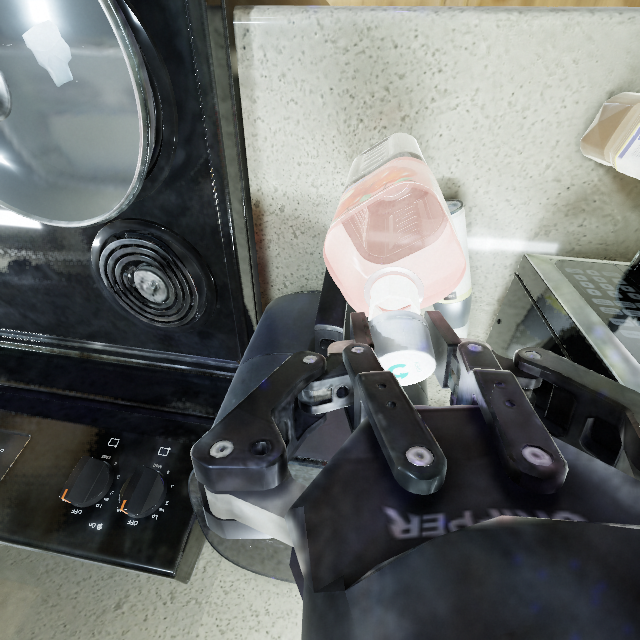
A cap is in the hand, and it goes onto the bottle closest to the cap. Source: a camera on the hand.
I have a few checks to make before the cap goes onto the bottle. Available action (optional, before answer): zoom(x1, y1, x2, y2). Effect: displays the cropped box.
zoom(320, 260, 460, 400)
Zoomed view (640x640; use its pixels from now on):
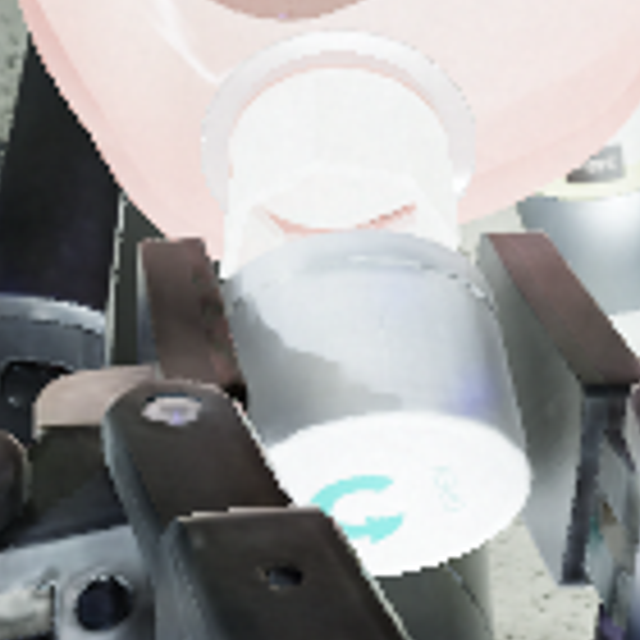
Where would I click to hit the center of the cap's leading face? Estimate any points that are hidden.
(344, 323)
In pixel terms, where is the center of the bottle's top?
(337, 258)
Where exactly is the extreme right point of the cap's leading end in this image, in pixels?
(493, 306)
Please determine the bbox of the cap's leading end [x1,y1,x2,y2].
[200, 225, 492, 408]
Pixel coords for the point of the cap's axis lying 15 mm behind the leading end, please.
(365, 436)
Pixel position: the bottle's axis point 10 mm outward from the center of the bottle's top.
(338, 313)
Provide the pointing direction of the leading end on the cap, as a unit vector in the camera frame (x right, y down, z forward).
[0.00, -0.76, 0.66]
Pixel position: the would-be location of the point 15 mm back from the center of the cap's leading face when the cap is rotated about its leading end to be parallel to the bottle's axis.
(346, 414)
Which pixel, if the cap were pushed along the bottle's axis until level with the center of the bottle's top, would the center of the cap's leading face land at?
(343, 284)
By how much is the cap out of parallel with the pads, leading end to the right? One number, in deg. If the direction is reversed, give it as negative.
0
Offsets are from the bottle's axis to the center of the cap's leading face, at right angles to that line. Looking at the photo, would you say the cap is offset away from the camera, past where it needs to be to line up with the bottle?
Yes
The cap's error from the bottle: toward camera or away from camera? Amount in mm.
Away from camera, 3.6 mm.
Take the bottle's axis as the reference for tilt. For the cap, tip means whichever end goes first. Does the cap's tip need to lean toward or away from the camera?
It needs to lean away from the camera.
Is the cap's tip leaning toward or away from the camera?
It's leaning toward the camera.
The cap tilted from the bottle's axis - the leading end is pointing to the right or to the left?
Left
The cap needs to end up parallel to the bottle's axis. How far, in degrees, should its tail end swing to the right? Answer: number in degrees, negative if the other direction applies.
-7
